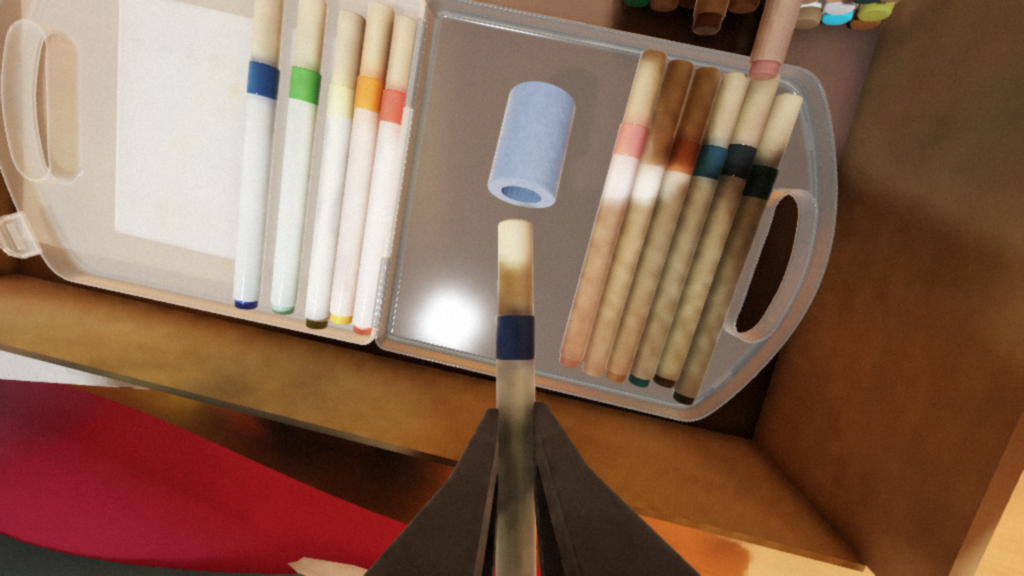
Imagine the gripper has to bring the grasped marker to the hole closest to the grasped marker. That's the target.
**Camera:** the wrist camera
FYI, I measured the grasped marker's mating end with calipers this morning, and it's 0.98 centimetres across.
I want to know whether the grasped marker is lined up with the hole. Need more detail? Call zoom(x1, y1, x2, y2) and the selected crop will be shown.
zoom(420, 170, 620, 370)
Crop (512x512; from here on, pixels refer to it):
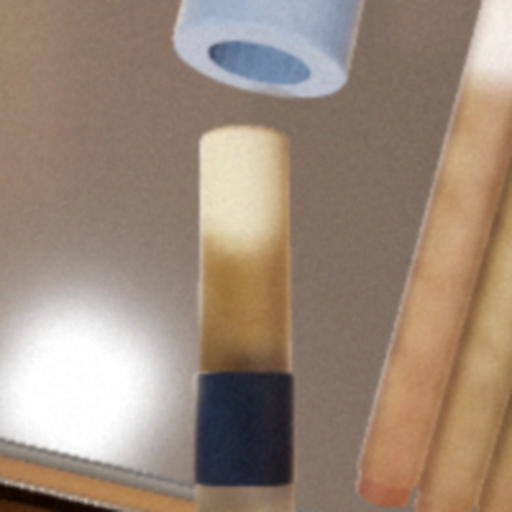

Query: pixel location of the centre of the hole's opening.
(259, 63)

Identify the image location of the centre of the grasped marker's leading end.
(244, 134)

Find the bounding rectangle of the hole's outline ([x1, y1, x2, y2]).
[207, 40, 310, 84]

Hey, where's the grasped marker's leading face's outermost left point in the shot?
(199, 134)

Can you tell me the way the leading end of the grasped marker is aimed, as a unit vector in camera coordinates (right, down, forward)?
[0.00, -1.00, 0.10]

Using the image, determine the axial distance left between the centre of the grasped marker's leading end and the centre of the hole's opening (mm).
7.3

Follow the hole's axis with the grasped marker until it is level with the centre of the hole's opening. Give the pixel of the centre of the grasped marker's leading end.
(258, 72)

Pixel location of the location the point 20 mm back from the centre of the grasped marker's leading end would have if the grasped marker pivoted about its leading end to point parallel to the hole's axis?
(203, 310)

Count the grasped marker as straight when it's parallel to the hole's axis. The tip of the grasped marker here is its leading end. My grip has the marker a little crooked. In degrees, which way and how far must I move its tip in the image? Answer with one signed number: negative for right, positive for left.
-12.7°

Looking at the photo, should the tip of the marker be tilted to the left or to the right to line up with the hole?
To the right.

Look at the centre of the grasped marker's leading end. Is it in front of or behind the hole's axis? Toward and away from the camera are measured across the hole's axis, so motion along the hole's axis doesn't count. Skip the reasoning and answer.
behind
